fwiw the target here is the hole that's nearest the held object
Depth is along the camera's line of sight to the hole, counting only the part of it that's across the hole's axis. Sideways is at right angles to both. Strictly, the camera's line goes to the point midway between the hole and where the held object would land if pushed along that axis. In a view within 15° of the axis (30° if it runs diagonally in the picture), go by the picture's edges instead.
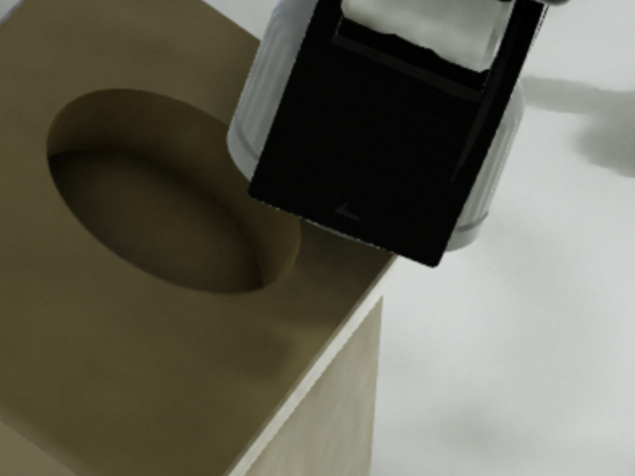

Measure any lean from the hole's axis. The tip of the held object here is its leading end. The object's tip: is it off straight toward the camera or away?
Toward, by 12°.
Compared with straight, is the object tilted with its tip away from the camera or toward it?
It's tilted with its tip toward the camera.
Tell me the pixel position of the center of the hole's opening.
(174, 189)
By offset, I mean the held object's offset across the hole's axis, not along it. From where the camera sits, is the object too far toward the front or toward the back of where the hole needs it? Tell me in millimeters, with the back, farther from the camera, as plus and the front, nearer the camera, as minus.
+7.0 mm
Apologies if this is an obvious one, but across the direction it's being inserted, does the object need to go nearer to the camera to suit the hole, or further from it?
nearer
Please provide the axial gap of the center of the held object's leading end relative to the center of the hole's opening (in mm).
8.6 mm
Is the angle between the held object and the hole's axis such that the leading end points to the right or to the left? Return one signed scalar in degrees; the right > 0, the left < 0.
+10
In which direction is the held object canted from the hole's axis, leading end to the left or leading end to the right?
right
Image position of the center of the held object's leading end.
(355, 179)
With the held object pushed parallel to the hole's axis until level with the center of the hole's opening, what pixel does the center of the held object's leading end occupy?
(322, 230)
